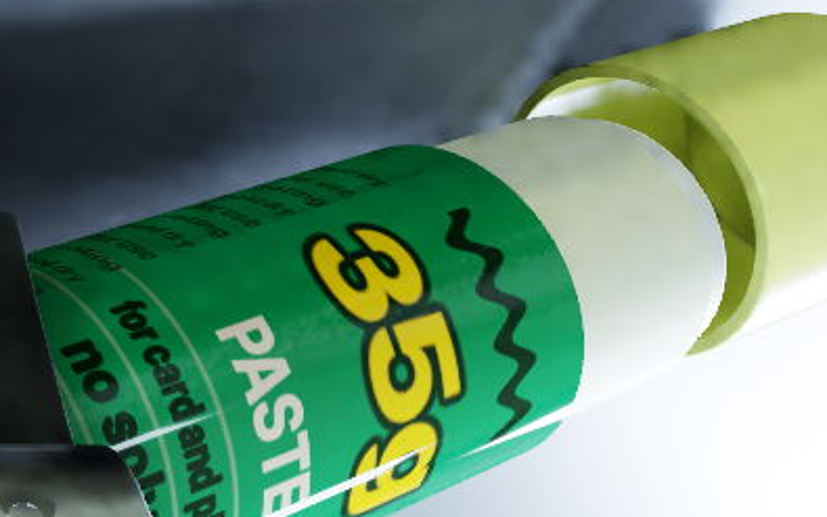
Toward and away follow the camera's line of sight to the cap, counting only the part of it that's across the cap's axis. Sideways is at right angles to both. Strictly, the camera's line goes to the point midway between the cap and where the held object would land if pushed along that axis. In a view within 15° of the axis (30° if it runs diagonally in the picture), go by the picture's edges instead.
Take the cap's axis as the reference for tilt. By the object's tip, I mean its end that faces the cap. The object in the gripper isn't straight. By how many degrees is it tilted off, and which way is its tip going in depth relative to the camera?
6°, tip away from the camera
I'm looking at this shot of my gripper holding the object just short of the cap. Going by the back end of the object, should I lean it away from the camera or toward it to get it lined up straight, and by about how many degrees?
Away from the camera, 6°
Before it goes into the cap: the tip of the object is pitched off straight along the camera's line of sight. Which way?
Away from the lens
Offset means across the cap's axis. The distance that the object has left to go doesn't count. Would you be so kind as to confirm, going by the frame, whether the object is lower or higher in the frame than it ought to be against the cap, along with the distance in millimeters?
Lower, 2 mm
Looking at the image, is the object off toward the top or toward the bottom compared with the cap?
It's off toward the bottom of the image.
